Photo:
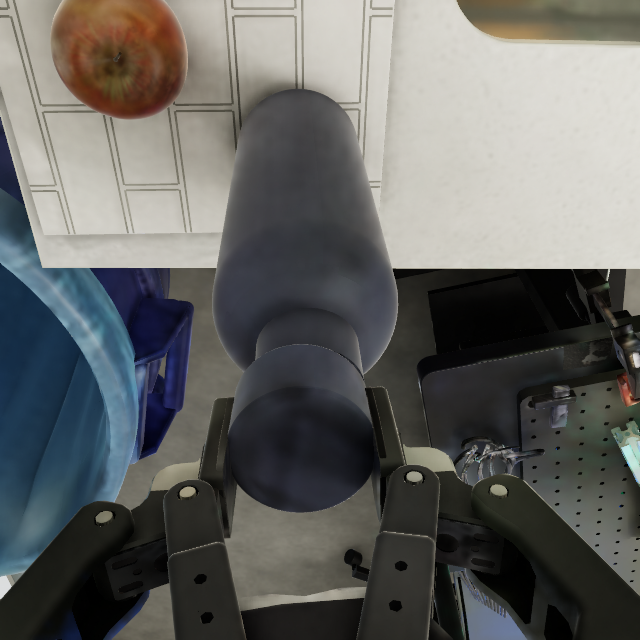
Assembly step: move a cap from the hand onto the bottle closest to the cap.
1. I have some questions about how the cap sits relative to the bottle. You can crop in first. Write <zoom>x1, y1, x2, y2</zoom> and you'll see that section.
<zoom>160, 280, 390, 510</zoom>
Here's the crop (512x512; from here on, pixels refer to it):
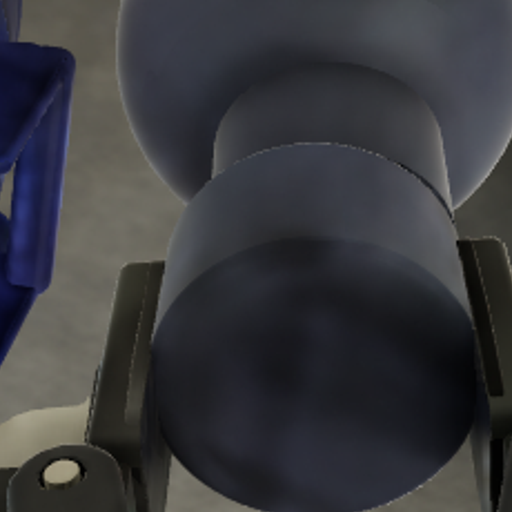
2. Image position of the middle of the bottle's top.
[332, 246]
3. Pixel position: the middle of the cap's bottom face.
[314, 273]
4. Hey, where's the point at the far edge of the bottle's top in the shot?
[335, 333]
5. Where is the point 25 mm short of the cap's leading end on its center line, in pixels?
[315, 377]
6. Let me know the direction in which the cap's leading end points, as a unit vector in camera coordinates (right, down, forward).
[-0.03, -0.40, 0.91]
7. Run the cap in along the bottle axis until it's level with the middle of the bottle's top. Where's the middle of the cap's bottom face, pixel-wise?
[313, 243]
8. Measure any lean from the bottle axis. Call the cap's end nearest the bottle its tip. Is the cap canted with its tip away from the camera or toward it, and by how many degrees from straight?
Tip away from the camera, 12.7°
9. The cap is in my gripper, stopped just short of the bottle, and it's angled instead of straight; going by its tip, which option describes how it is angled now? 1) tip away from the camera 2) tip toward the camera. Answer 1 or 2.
1
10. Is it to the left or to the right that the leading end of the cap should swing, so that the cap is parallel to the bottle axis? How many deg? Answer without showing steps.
Left, 0.4°
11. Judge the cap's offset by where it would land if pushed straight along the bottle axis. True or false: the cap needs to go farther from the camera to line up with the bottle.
True
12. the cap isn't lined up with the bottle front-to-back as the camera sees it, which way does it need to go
back, away from the camera
